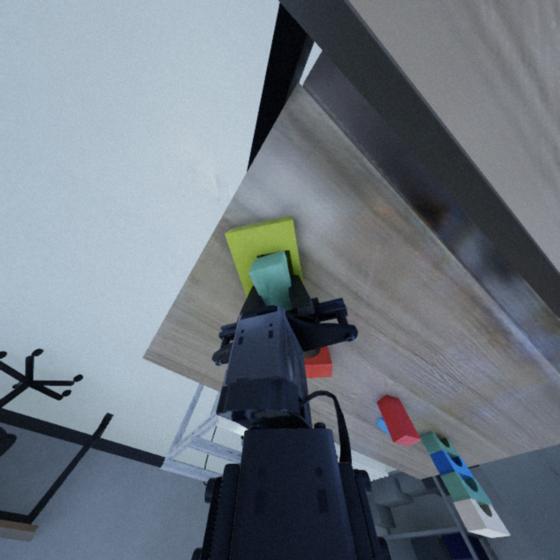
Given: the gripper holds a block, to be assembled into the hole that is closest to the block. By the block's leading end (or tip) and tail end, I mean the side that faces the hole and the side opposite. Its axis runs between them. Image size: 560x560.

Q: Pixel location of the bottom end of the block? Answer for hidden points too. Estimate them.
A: x=279, y=281

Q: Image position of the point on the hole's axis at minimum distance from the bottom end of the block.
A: x=279, y=283

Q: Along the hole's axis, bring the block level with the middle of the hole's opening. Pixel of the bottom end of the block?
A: x=280, y=280

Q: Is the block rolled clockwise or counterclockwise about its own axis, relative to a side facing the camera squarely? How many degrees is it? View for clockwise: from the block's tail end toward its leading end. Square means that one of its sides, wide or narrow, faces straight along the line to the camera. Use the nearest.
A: Counterclockwise, 25.2°

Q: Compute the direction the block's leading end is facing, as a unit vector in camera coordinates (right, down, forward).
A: [0.06, -0.48, 0.87]

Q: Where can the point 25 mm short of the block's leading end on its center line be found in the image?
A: x=278, y=295

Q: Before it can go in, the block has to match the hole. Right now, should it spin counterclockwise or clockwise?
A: clockwise

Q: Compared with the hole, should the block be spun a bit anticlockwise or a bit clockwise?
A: clockwise

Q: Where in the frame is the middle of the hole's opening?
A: x=279, y=282

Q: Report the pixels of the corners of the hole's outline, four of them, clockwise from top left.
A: x=256, y=255, x=289, y=249, x=299, y=305, x=271, y=309

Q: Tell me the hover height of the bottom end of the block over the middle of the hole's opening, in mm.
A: 3 mm

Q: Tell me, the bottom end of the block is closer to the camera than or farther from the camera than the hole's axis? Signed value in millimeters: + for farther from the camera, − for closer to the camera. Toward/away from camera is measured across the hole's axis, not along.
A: -2

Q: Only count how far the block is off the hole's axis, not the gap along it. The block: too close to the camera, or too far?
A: Too close
